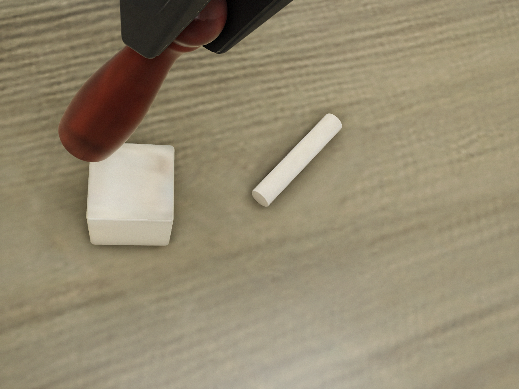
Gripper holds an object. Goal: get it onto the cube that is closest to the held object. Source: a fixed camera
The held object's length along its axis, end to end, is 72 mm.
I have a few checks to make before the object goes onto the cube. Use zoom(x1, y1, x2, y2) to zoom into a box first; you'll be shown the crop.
zoom(0, 60, 240, 300)
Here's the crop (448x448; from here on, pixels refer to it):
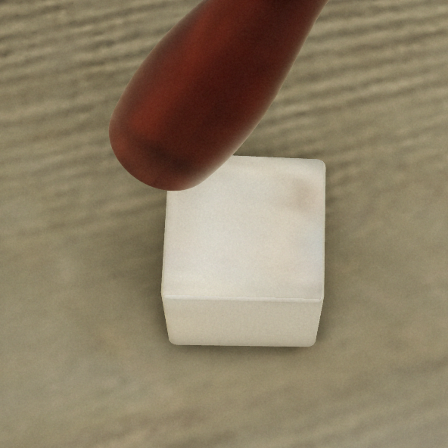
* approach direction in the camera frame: [-0.16, 0.37, 0.92]
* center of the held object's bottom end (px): (161, 143)
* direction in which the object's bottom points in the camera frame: [-0.54, 0.42, 0.73]
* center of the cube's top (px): (245, 224)
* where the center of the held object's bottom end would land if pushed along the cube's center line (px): (175, 234)
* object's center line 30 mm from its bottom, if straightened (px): (147, 47)
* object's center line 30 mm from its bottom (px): (238, 42)
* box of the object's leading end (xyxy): [106, 94, 214, 193]
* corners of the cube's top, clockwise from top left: (169, 150), (325, 156), (323, 299), (160, 296)
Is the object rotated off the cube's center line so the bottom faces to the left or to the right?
left
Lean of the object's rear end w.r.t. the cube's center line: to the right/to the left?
right
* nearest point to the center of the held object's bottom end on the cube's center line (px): (243, 132)
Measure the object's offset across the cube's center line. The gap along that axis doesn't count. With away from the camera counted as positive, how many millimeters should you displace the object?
1.0 mm
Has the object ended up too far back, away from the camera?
No
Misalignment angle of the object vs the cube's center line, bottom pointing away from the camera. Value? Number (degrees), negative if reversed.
-3
